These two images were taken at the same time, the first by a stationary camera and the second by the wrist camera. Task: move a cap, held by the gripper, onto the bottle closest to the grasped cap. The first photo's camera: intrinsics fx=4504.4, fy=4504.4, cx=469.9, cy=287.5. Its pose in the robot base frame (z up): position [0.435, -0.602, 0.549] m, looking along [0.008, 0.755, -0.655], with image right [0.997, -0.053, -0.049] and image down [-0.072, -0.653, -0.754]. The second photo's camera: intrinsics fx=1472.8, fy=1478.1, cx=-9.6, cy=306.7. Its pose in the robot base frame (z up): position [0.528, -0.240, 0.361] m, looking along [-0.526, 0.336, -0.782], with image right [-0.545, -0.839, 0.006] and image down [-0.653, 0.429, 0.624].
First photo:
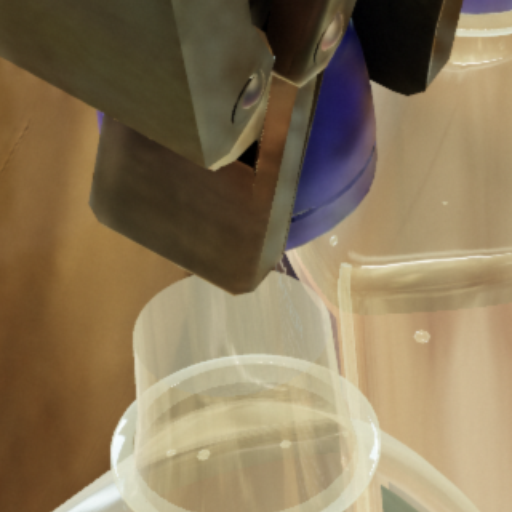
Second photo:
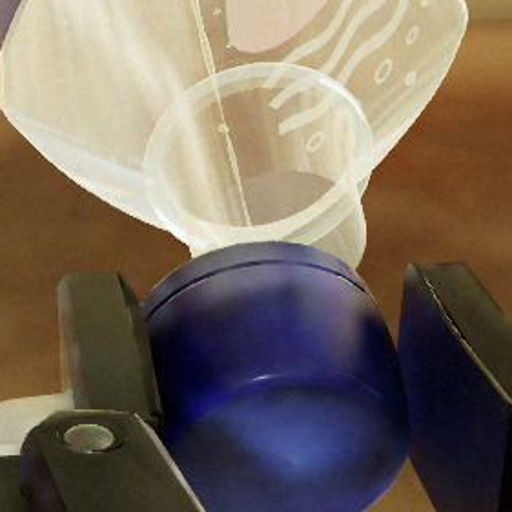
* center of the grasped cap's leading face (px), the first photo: (248, 180)
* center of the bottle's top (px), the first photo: (231, 330)
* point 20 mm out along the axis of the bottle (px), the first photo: (216, 197)
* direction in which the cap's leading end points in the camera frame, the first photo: [0.11, 0.76, 0.64]
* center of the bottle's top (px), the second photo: (279, 244)
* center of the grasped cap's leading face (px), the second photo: (251, 331)
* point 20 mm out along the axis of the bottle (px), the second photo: (306, 342)
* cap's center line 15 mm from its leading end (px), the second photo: (271, 422)
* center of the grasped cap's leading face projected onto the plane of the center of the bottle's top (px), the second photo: (231, 244)
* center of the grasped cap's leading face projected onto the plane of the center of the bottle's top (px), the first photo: (260, 298)

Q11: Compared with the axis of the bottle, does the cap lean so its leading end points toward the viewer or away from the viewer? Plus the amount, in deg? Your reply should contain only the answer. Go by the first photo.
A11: 1° toward

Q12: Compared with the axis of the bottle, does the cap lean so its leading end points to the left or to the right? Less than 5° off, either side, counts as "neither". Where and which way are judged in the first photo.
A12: neither

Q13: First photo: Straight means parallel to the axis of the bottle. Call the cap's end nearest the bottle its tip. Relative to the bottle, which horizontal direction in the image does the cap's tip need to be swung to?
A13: Left

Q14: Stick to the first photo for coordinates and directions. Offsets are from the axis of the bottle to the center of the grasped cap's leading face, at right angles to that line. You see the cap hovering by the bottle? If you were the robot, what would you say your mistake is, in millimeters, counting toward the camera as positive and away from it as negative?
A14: -5.1 mm

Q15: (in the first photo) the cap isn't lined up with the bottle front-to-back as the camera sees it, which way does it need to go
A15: forward, toward the camera
